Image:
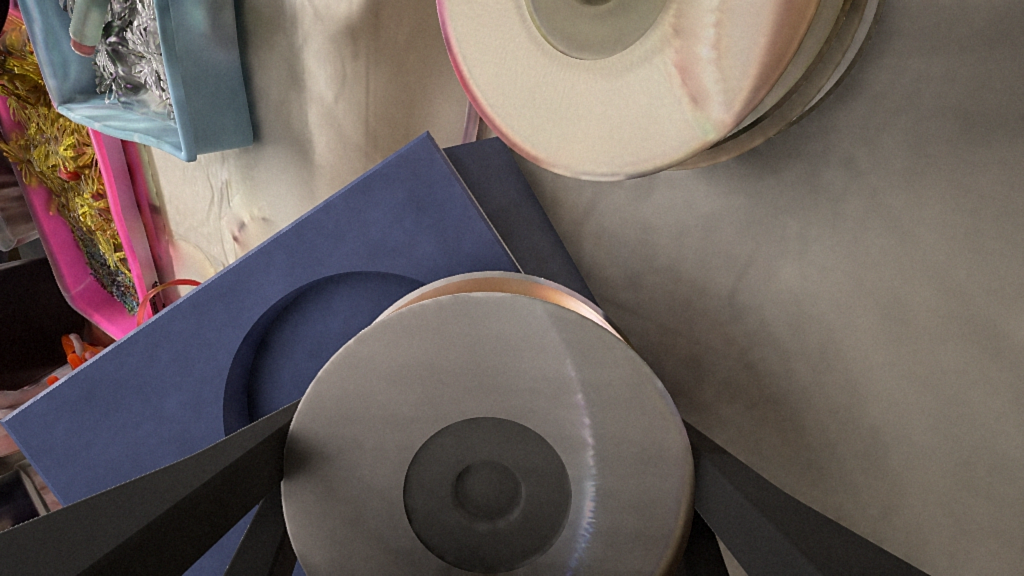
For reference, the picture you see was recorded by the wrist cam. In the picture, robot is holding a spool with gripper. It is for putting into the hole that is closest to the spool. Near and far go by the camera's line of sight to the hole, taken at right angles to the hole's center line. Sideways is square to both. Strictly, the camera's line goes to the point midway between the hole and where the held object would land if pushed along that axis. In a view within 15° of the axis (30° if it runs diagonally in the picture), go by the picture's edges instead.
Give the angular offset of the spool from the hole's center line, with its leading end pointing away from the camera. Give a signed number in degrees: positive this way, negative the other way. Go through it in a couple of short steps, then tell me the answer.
If it were straight, the spool would be seen about 19° from end-on
It's seen about 24° from end-on
Its back end leans 24 - 19 = 5° farther from the camera, so its leading end points closer to the camera
Answer: -5
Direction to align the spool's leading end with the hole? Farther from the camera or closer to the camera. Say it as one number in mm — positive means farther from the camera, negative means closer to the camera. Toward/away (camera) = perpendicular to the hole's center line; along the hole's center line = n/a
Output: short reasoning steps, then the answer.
Leading end at (494, 431), hole at (369, 417)
Gap along the axis ≈ 17.1 mm
Pushed straight in, it lands at (497, 408)
Its miss has a component of 62.2 px closer to the camera
Scale that way ≈ 4.03 px/mm
Offset = 62.2 / 4.03 = 15.4 mm
Answer: 15.4
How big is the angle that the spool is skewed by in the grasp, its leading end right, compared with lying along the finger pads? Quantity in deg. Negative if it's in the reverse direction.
1
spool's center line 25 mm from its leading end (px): (487, 492)
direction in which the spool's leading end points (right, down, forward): [0.02, -0.16, 0.99]
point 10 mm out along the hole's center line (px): (357, 430)
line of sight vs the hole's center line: 22°
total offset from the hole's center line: 31.2 mm
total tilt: 5°
